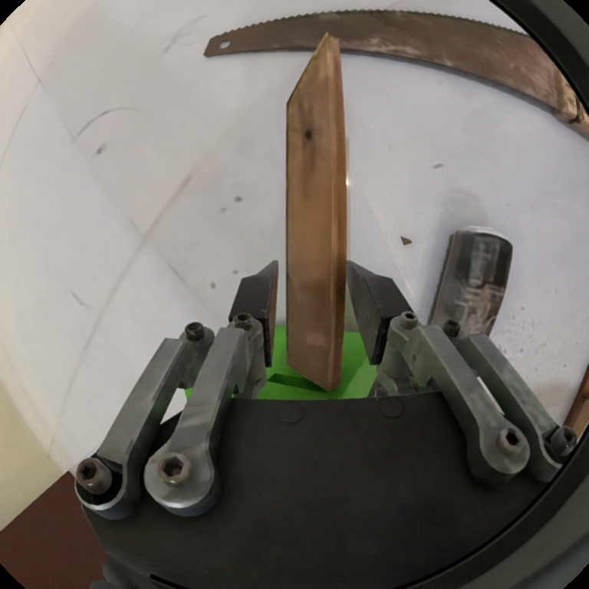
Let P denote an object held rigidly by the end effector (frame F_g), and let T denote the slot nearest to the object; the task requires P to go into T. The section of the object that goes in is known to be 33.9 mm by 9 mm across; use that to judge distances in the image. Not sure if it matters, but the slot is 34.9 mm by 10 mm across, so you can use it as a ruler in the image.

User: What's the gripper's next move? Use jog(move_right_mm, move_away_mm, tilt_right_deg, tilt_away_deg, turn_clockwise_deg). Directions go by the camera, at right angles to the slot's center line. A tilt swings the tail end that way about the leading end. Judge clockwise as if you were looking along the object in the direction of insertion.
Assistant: jog(-7.2, 0.4, -4, -1, -26)
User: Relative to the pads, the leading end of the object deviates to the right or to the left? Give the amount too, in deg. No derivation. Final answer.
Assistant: 0°
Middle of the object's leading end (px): (311, 376)
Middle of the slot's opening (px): (298, 382)
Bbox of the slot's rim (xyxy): [265, 373, 332, 393]
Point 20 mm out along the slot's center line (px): (296, 348)
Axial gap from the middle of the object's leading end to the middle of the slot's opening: 4 mm
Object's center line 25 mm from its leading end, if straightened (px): (309, 331)
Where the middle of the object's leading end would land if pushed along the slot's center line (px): (312, 382)
